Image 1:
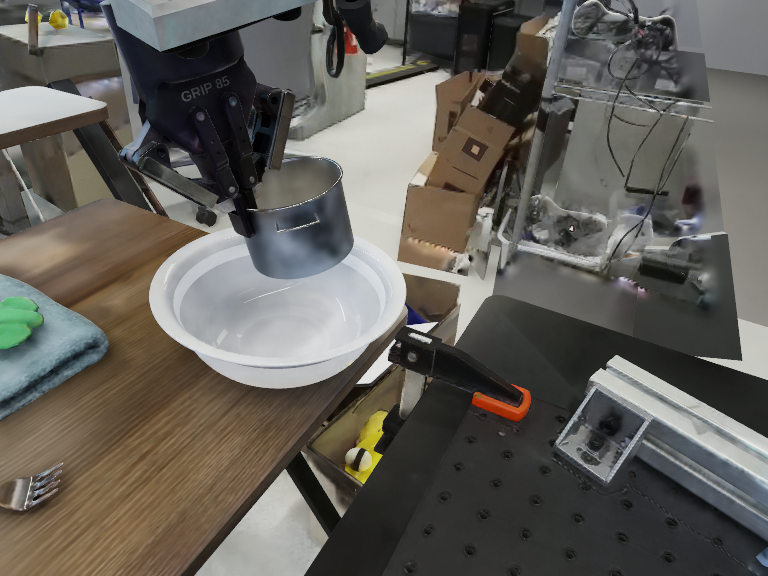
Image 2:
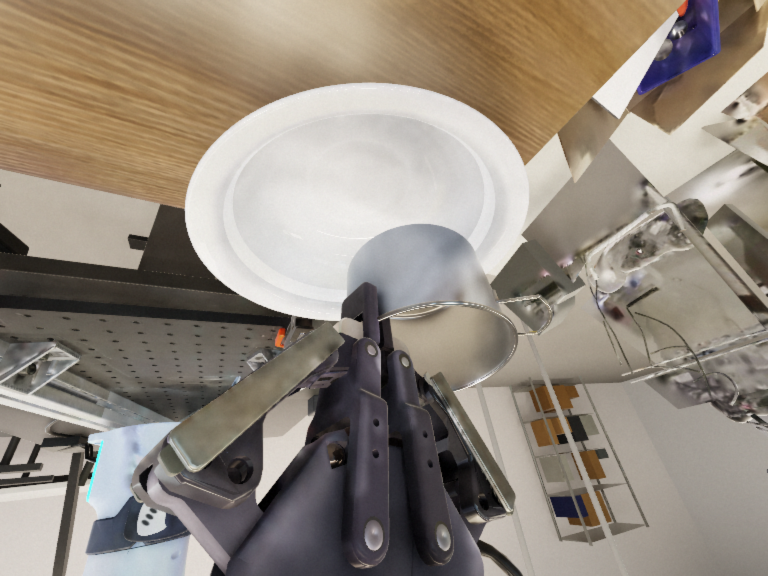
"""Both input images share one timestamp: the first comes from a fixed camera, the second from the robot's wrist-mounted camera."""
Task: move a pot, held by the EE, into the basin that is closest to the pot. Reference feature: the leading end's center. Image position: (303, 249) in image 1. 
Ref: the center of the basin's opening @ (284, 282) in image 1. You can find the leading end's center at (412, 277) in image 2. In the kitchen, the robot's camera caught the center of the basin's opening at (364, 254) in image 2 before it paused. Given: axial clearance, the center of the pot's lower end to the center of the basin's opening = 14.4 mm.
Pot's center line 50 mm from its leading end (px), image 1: (289, 199)
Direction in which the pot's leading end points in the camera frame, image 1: [0.15, 0.80, 0.58]
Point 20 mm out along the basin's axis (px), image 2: (367, 279)
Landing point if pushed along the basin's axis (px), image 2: (408, 260)
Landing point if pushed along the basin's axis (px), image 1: (303, 263)
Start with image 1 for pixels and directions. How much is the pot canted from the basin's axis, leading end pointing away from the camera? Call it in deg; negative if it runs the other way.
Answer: 0
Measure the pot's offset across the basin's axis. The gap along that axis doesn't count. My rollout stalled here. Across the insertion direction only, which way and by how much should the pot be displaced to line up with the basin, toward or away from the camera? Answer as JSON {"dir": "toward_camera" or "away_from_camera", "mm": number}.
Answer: {"dir": "toward_camera", "mm": 29.1}
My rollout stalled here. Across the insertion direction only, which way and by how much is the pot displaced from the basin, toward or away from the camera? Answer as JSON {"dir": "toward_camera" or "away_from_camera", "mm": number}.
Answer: {"dir": "away_from_camera", "mm": 29.1}
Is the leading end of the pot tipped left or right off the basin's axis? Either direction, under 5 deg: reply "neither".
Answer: Right
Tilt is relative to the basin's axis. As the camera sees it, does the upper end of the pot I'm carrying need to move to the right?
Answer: Yes
